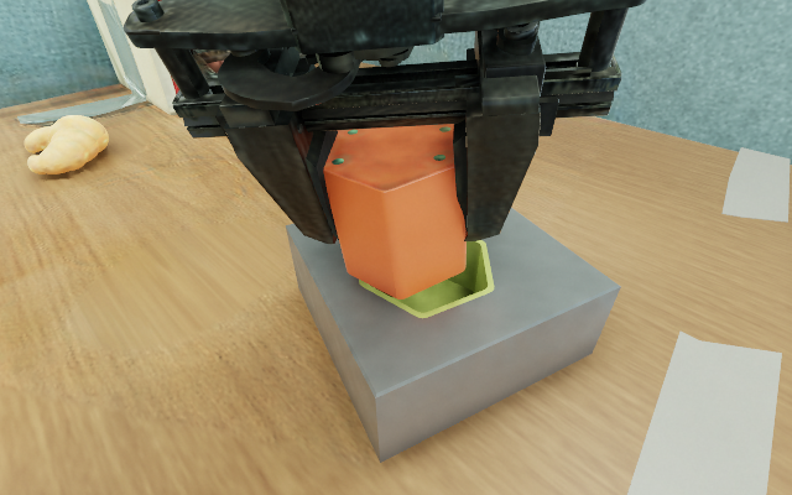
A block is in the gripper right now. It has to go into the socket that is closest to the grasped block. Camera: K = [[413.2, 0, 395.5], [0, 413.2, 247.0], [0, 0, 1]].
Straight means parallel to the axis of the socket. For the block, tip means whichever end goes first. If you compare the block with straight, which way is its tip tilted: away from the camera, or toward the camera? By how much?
Away from the camera, 4.3 degrees

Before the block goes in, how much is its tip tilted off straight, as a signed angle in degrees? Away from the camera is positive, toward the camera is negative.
+4.3°

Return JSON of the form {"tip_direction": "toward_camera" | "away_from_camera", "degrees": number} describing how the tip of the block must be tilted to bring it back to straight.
{"tip_direction": "toward_camera", "degrees": 4.3}

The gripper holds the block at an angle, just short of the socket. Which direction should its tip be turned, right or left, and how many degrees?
Left, 4.9 degrees

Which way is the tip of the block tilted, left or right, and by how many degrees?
Right, 4.9 degrees

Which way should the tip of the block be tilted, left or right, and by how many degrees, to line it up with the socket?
Left, 4.9 degrees

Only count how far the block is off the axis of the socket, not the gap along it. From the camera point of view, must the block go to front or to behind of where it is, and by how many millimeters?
To front, 1.8 mm

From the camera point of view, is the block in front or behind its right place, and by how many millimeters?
Behind, 1.8 mm

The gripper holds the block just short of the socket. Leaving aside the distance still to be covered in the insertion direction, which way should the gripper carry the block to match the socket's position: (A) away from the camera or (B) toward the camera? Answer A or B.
B

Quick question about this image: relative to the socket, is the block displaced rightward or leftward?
It's displaced leftward.

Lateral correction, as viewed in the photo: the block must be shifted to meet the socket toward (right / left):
Right
